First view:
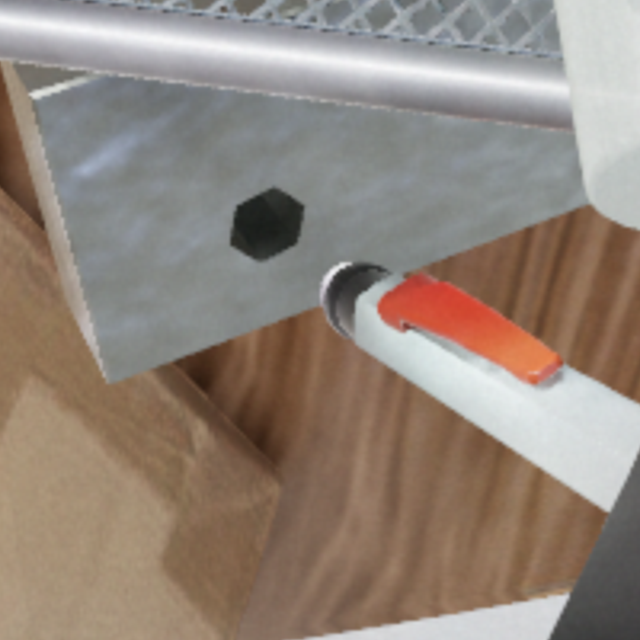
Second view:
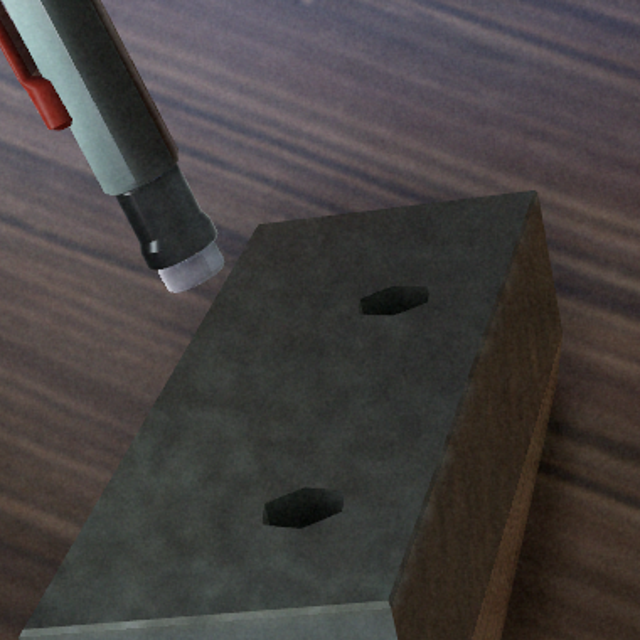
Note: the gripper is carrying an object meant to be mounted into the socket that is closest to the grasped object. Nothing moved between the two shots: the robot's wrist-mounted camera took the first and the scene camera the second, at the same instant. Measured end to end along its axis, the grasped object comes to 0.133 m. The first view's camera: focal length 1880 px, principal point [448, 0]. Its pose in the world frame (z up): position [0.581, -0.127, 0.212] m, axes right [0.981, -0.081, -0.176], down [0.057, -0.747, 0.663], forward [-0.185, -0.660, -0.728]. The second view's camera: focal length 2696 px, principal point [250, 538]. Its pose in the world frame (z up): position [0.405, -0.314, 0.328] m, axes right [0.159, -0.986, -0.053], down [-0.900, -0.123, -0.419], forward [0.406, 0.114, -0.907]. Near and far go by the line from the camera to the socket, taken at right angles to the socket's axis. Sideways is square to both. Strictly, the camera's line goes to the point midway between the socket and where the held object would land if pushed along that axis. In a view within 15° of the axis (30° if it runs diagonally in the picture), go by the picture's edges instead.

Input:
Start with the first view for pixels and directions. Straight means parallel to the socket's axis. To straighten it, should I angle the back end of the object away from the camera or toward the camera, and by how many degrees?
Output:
Away from the camera, 14 degrees

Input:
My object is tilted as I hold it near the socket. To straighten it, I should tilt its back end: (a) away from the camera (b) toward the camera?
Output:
a

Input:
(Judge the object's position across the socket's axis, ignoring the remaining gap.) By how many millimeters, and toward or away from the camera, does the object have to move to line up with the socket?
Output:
5.0 mm away from the camera.
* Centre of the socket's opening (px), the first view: [267, 225]
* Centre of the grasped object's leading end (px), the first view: [347, 292]
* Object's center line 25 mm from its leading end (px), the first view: [446, 351]
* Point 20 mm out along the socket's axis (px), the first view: [329, 309]
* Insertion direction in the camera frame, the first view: [-0.41, -0.35, 0.84]
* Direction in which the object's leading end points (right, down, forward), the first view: [-0.40, -0.07, 0.91]
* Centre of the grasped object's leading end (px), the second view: [198, 279]
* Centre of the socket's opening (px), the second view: [303, 507]
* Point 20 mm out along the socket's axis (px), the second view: [262, 331]
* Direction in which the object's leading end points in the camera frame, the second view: [0.45, 0.84, 0.29]
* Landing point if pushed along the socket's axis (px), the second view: [253, 509]
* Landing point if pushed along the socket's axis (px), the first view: [263, 182]

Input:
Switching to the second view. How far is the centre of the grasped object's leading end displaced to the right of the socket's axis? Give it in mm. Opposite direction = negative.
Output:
-5.1

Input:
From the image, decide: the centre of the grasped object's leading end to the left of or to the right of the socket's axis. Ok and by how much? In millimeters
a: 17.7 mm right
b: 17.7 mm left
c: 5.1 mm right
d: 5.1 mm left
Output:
d

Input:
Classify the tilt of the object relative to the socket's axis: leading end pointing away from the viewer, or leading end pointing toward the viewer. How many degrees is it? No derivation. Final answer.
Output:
8° toward

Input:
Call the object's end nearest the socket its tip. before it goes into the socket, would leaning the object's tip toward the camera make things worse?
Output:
yes
